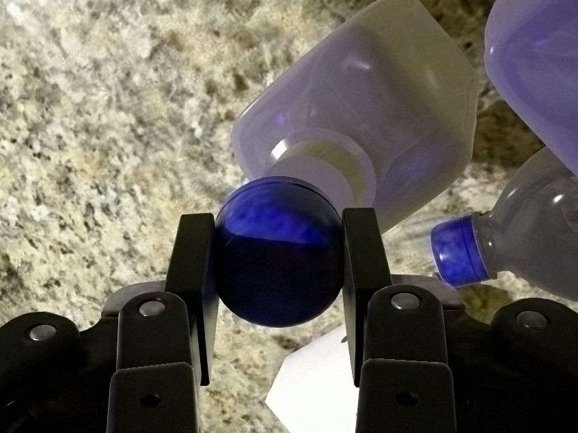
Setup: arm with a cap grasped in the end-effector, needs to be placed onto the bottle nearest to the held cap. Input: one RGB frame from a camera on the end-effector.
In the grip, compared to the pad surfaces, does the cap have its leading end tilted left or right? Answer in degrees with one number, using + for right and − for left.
1
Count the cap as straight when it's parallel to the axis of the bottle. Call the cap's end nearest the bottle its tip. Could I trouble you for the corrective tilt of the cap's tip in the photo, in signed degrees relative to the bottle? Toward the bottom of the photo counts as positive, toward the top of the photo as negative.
+5°
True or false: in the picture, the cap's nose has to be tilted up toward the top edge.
False
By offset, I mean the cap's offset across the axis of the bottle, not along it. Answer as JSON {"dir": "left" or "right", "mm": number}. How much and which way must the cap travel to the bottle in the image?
{"dir": "right", "mm": 2.0}
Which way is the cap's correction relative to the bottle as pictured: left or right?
Right
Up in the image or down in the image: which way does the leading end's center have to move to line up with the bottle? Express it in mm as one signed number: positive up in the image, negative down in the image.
1.1
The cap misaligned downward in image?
Yes
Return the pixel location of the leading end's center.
(277, 235)
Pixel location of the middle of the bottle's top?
(304, 204)
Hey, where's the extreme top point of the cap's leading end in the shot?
(280, 175)
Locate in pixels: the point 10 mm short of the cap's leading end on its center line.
(277, 256)
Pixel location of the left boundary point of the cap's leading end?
(213, 234)
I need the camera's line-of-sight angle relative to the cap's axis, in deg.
28
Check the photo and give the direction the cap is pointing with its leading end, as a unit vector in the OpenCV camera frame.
[0.09, -0.51, 0.86]
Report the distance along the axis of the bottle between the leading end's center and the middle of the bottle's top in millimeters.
19.0 mm
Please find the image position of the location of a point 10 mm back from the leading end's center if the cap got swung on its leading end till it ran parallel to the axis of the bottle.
(266, 251)
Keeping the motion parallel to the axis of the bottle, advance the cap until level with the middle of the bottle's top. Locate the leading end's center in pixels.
(296, 207)
